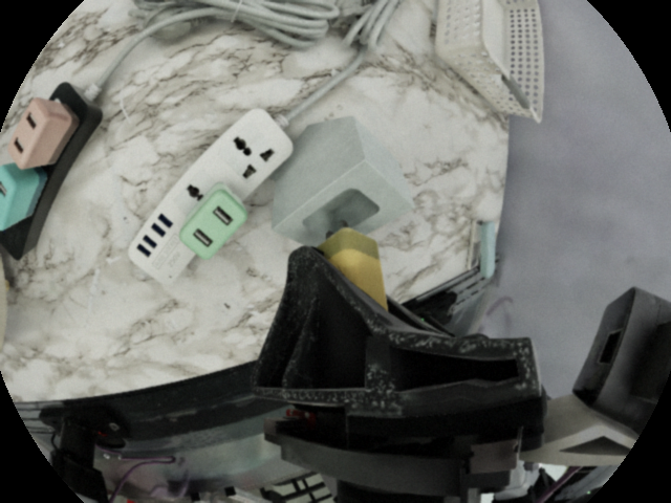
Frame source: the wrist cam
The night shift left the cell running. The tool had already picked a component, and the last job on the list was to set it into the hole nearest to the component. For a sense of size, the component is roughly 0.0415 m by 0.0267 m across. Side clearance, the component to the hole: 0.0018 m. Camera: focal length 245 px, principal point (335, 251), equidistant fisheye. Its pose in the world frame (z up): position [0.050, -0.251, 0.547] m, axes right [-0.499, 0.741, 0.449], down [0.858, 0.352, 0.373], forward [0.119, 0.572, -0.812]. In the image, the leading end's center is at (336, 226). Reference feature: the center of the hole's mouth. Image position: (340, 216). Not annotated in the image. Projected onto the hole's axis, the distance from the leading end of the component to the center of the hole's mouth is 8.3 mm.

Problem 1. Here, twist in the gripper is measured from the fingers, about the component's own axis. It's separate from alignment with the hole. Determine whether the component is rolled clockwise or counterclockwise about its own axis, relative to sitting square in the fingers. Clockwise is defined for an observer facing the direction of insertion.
Counterclockwise
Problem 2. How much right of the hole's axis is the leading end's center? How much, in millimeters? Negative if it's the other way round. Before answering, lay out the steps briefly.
Leading end at (336, 226), hole at (340, 216)
Gap along the axis ≈ 8.3 mm
Pushed straight in, it lands at (335, 216)
Its miss has a component of 4.6 px left
Scale that way ≈ 1.6 px/mm
Offset = 4.6 / 1.6 = 2.9 mm
Final answer: -2.9
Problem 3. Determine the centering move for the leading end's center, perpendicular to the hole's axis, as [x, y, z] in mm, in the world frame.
[-1.4, 2.5, 0.9]
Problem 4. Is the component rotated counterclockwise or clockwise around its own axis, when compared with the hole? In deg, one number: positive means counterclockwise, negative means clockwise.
7
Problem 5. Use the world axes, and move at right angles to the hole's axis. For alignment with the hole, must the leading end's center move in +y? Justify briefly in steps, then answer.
Move right ≈ 2.9 mm, along [-0.59, 0.68, 0.43]
Move away from the camera ≈ 0.7 mm, along [0.50, 0.73, -0.47]
y: 2.9 × 0.68 + 0.7 × 0.73 = 2.5 mm
Final answer: Yes
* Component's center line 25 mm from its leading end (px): (339, 263)
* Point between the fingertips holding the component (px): (334, 257)
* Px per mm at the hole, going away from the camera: 1.0
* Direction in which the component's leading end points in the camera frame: [-0.05, -0.85, 0.52]
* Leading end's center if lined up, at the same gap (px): (341, 226)
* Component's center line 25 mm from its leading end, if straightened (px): (340, 263)
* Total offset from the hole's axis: 3.0 mm
